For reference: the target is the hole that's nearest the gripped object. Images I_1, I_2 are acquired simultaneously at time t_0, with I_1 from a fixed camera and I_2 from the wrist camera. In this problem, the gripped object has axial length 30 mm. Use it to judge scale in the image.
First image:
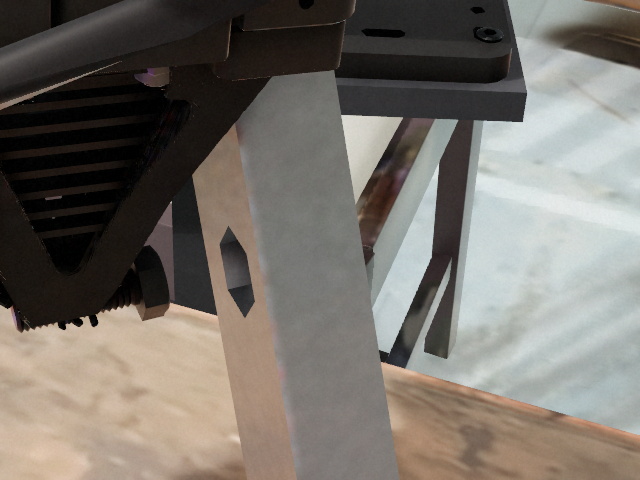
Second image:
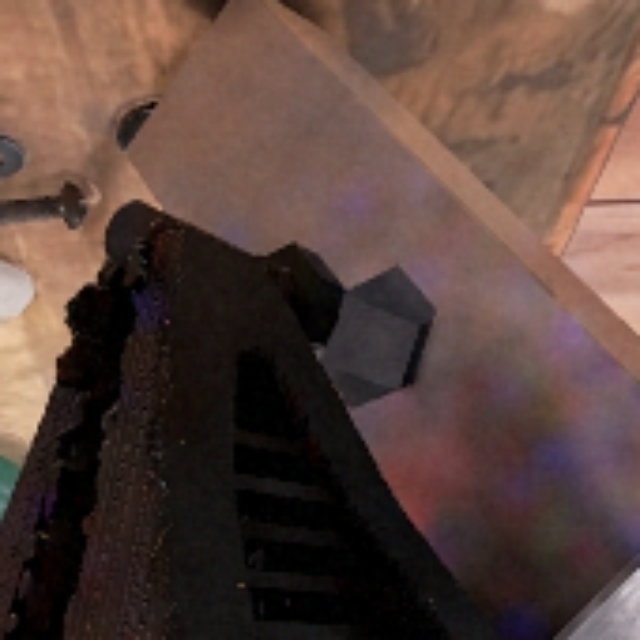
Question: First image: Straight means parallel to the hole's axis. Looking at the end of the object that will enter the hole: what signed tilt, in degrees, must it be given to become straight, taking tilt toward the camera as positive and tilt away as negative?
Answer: -2°
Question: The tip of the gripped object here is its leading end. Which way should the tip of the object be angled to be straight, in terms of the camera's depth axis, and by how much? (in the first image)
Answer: Away from the camera, 2°
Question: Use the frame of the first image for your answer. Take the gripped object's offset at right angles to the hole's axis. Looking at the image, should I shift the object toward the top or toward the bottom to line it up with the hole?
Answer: Shift it toward the bottom of the image.
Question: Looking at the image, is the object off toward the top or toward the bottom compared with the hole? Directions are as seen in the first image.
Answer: It's off toward the top of the image.
